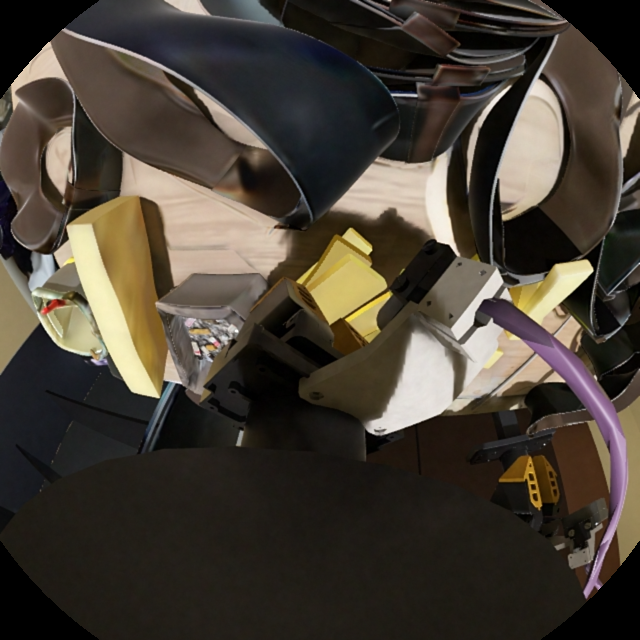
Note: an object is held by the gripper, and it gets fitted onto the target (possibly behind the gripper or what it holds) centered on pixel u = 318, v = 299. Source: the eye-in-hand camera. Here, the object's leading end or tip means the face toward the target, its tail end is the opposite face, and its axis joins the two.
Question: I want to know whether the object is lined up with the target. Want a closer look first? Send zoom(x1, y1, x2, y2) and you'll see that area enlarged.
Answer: zoom(250, 200, 410, 360)
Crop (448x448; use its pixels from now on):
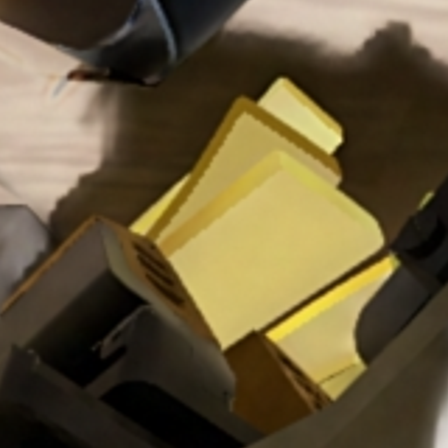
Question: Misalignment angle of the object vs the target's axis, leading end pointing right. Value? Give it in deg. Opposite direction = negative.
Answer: 0
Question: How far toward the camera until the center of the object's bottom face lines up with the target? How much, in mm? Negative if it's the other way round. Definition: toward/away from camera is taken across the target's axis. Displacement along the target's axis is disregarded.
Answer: -2.8
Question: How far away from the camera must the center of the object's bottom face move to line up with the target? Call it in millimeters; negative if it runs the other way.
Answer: 2.8
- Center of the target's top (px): (190, 278)
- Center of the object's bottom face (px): (189, 289)
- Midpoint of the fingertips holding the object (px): (186, 289)
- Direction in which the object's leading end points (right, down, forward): [0.11, -0.67, 0.74]
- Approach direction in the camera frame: [0.10, -0.66, 0.75]
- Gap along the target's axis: 8.4 mm
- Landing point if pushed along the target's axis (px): (192, 270)
